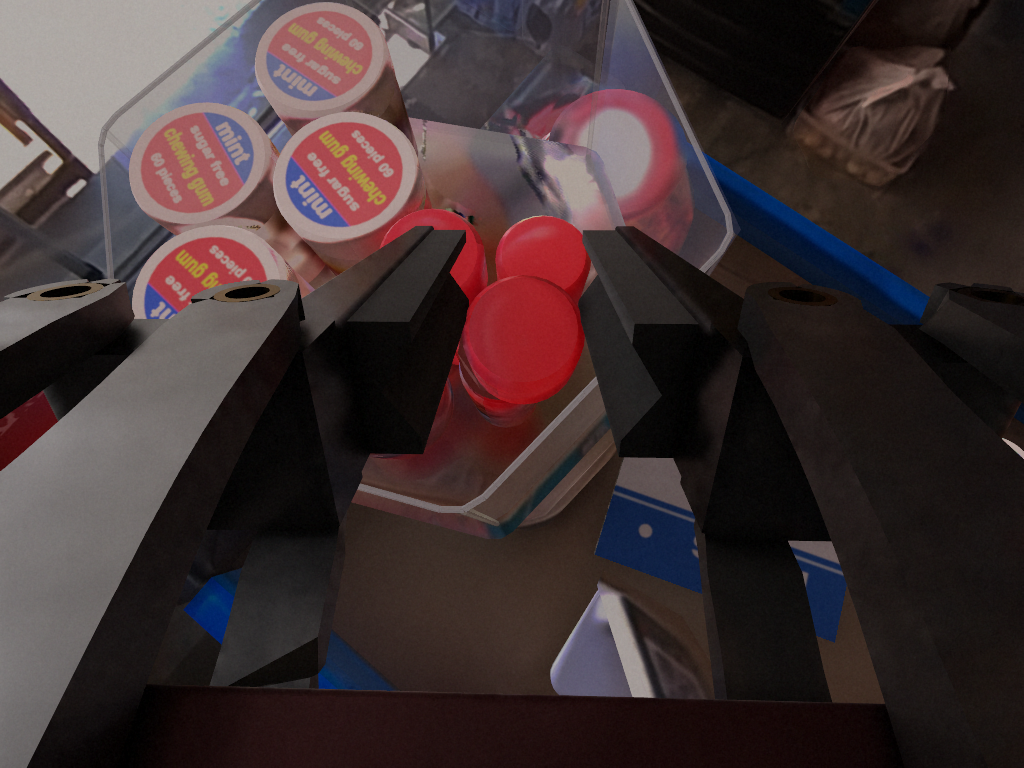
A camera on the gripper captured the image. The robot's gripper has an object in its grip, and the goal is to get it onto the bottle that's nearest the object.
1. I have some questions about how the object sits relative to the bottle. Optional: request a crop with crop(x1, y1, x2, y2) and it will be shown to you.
crop(370, 210, 630, 470)
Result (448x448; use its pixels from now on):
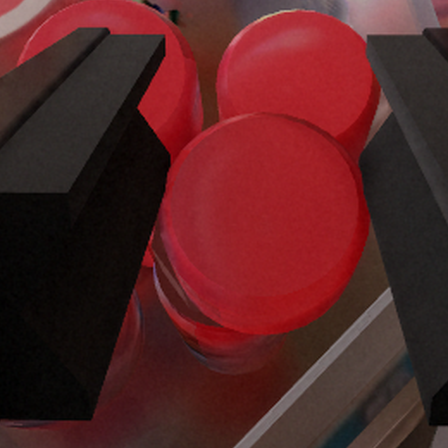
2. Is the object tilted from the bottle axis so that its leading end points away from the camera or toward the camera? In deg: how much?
0°
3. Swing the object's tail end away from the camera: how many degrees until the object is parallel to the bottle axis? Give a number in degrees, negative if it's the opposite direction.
0
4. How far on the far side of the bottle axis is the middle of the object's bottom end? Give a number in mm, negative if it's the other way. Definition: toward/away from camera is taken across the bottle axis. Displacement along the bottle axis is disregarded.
-5.0
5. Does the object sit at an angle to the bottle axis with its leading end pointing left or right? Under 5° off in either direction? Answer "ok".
ok
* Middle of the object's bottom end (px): [263, 243]
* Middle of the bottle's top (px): [221, 230]
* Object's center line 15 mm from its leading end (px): [264, 214]
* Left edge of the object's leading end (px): [170, 249]
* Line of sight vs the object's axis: 15°
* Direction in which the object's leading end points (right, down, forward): [0.02, 0.20, 0.98]
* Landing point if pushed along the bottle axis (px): [263, 257]
